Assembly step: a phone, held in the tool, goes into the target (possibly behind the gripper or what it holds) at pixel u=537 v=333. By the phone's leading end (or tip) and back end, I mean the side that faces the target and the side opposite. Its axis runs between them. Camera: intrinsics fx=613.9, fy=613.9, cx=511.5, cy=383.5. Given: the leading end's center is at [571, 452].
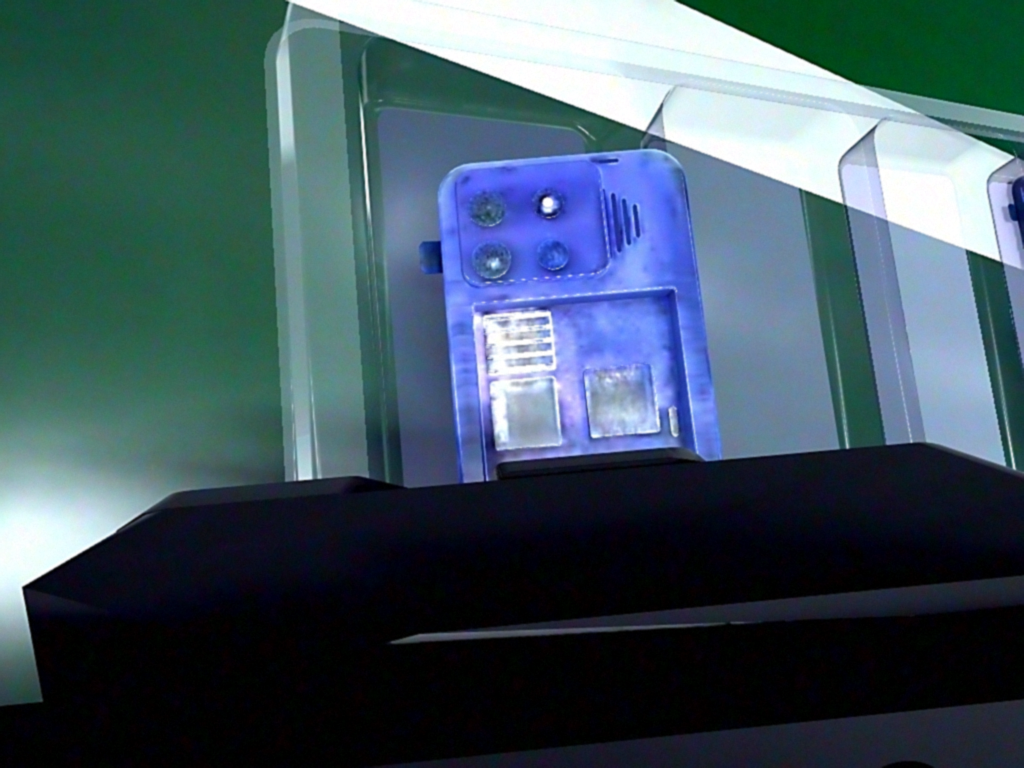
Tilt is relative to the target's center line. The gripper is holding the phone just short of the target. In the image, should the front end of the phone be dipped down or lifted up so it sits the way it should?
up
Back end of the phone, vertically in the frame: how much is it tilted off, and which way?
5°, up
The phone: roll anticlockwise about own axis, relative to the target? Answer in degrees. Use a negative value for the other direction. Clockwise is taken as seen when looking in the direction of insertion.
-1
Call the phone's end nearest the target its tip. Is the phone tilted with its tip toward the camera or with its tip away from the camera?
It's tilted 21° with its tip away from the camera.
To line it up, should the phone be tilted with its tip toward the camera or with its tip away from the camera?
Tilt it 21° with its tip toward the camera.
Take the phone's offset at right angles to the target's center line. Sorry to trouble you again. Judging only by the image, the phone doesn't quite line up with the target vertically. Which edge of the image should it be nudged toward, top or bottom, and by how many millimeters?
Top, 29.9 mm
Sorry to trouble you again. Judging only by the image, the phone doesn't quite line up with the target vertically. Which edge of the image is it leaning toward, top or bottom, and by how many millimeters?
Bottom, 29.9 mm
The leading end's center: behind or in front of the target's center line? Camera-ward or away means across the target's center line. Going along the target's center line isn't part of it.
In front
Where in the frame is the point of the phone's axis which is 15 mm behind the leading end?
[578, 451]
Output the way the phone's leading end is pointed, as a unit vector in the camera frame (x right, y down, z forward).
[0.00, 0.13, 0.99]
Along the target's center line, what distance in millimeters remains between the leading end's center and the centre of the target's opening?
16.8 mm
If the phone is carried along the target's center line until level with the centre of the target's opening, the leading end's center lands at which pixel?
[540, 455]
